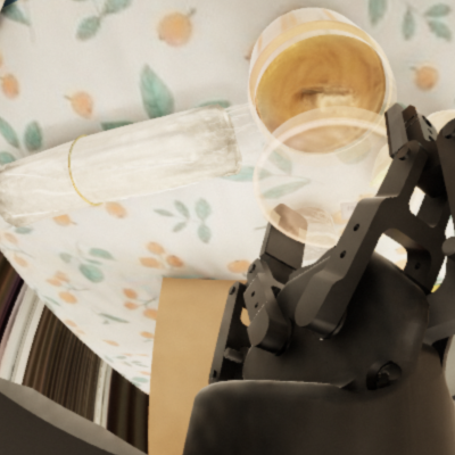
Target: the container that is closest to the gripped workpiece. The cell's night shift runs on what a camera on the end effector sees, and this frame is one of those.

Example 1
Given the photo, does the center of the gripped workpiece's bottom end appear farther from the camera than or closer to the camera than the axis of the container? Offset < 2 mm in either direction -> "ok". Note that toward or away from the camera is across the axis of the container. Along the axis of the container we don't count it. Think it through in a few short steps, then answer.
Leading end at (338, 180), container at (323, 96)
Gap along the axis ≈ 34.9 mm
Pushed straight on, it lands at (325, 144)
Its miss has a component of 45.1 px farther from the camera
Scale that way ≈ 1.56 px/mm
Offset = 45.1 / 1.56 = 28.9 mm
Final answer: farther

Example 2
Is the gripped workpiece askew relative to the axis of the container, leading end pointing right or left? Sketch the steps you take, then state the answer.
Leading end at (338, 180)
10 mm back along its center line: (338, 193)
If it were straight, that would be at (343, 193)
The difference has a component of 4.3 px left
At about 2.11 px/mm, that's 4.3 / 2.11 = 2.0 mm
Its rear end leans asin(2.0 / 10) = 12° that way, so its leading end points right
Final answer: right
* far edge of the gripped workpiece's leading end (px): (360, 233)
